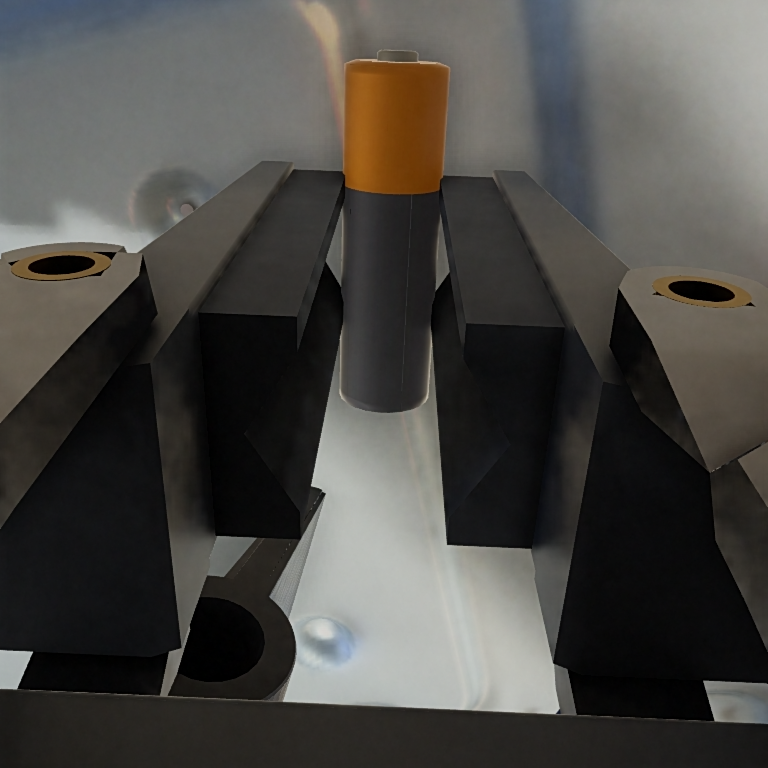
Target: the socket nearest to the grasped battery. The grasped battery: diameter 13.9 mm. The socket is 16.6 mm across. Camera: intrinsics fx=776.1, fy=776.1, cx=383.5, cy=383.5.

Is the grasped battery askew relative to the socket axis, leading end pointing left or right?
Right

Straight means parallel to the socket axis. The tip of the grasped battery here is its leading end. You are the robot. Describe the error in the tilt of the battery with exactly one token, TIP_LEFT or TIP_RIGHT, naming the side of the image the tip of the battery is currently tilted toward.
TIP_RIGHT

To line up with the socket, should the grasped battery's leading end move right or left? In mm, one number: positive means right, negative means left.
-16

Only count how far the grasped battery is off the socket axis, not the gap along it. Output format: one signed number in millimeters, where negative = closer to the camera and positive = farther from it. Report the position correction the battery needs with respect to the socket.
-21

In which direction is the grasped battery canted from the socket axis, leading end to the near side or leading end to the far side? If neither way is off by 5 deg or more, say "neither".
neither

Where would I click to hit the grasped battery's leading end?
(383, 398)

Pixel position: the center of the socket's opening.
(211, 637)

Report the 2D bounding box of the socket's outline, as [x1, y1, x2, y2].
[155, 597, 265, 681]

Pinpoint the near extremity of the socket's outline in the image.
(195, 680)

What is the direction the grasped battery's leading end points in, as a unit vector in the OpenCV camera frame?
[-0.04, 0.91, 0.41]

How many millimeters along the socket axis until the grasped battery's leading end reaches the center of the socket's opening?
37 mm

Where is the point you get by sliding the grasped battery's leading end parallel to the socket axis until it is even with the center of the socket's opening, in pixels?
(328, 572)

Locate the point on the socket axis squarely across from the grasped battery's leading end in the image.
(257, 440)
